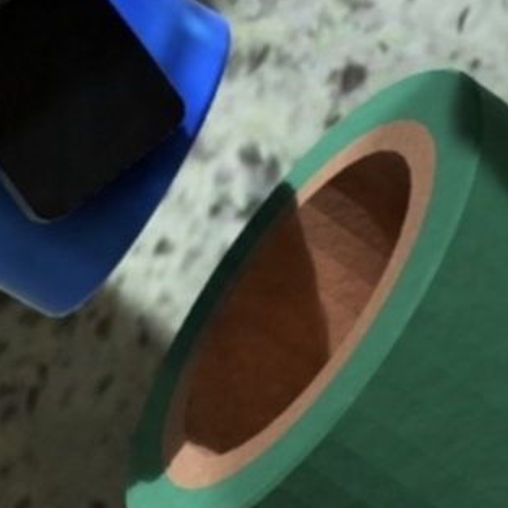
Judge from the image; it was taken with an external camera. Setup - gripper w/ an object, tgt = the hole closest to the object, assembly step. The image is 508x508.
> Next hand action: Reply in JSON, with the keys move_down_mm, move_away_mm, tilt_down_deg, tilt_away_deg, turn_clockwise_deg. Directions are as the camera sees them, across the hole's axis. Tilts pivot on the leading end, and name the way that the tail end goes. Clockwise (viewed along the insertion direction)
{"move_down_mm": 2.7, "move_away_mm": -16.0, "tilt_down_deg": -5, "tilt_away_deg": -5, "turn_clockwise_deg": 0}
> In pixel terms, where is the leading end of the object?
[144, 170]
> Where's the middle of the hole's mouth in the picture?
[295, 302]
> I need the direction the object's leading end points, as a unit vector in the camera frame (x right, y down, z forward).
[0.85, 0.48, 0.23]
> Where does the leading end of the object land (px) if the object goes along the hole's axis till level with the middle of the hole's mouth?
[273, 259]
